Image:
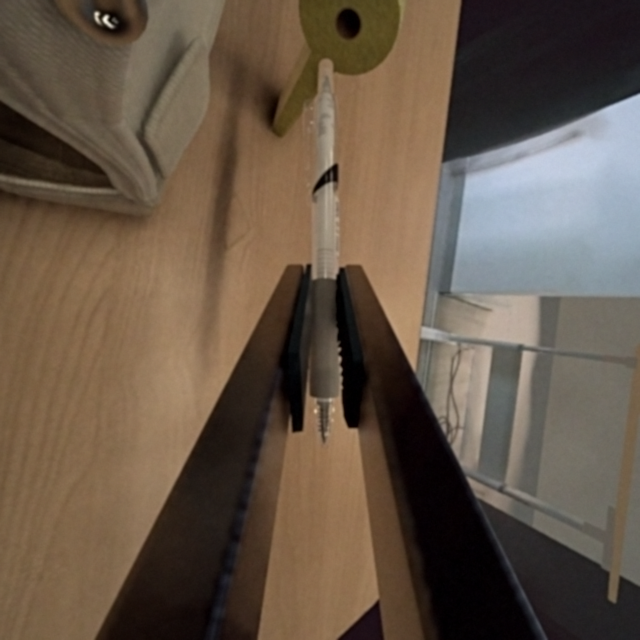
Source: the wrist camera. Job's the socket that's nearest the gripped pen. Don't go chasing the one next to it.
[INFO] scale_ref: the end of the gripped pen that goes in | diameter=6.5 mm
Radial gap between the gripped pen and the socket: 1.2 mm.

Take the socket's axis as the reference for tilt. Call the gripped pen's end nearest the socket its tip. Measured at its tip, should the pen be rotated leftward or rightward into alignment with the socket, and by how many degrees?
Rightward, 12°

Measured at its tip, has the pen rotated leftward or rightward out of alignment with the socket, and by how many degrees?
Leftward, 12°

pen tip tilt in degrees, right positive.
-12

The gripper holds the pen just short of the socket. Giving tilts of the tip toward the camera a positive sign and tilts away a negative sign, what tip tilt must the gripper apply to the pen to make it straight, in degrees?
+3°

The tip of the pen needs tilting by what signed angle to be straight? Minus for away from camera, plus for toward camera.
+3°

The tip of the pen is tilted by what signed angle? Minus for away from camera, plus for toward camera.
-3°

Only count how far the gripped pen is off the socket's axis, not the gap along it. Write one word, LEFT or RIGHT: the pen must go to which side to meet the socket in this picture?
RIGHT

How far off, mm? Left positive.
4.8 mm

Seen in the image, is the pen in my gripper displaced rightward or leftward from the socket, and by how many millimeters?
Leftward, 4.8 mm

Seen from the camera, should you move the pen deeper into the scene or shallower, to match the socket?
Shallower

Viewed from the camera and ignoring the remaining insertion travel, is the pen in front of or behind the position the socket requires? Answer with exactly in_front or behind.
behind
